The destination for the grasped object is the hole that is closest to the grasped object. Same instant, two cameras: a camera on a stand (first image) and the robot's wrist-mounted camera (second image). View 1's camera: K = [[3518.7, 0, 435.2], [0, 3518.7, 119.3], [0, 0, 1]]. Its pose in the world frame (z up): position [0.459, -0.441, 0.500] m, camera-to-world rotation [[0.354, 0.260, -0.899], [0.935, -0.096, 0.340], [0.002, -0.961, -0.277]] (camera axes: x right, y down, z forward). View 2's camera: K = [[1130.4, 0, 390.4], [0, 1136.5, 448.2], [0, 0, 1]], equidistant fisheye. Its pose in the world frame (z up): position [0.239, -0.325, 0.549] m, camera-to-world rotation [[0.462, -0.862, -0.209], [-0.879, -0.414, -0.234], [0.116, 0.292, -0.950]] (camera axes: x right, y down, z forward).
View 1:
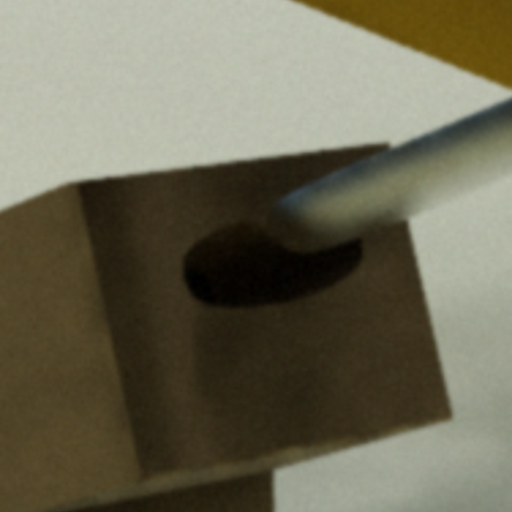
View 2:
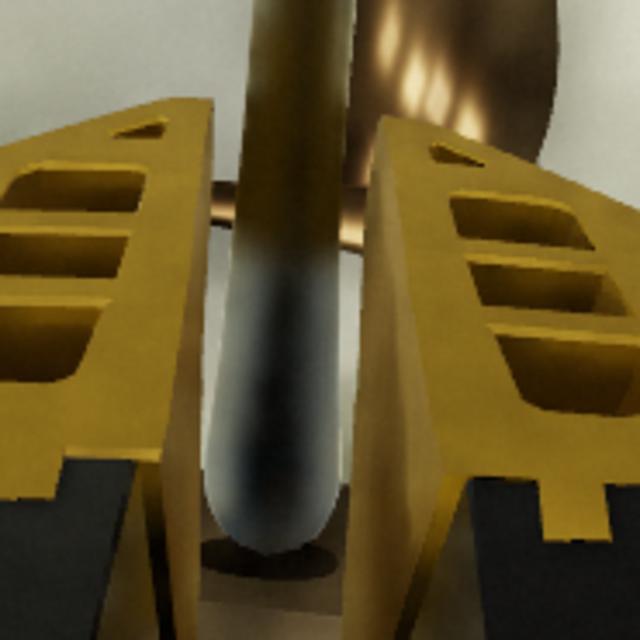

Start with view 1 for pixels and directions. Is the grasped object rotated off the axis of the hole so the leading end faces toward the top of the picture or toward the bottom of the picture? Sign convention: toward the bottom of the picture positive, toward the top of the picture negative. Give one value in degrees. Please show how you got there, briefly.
Leading end at [303, 225]
10 mm back along its center line: [374, 194]
If it were straight, that would be at [375, 199]
The difference has a component of 4.5 px toward the top of the picture
At about 12.11 px/mm, that's 4.5 / 12.11 = 0.4 mm
Its rear end leans asin(0.4 / 10) = 2° that way, so its leading end points toward the bottom of the picture
Answer: 2

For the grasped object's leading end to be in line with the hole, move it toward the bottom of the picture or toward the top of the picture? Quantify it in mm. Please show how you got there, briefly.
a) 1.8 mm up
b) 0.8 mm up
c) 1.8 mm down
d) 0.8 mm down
Leading end at [303, 225], hole at [274, 258]
Gap along the axis ≈ 5.1 mm
Pushed straight in, it lands at [268, 238]
Its miss has a component of 21.4 px toward the top of the picture
Scale that way ≈ 11.67 px/mm
Offset = 21.4 / 11.67 = 1.8 mm
Answer: c
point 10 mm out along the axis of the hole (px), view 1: [344, 233]
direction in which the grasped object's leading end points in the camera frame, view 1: [-0.61, 0.27, 0.74]
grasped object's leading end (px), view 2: [267, 543]
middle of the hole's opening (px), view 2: [266, 558]
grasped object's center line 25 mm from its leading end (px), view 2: [277, 403]
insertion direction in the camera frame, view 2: [-0.12, 0.73, 0.67]
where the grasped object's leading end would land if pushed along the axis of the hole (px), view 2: [266, 568]

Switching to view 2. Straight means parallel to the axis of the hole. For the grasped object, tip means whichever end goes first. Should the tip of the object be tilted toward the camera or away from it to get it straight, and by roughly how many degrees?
Toward the camera, 2°

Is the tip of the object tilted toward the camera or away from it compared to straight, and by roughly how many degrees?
Away from the camera, 2°
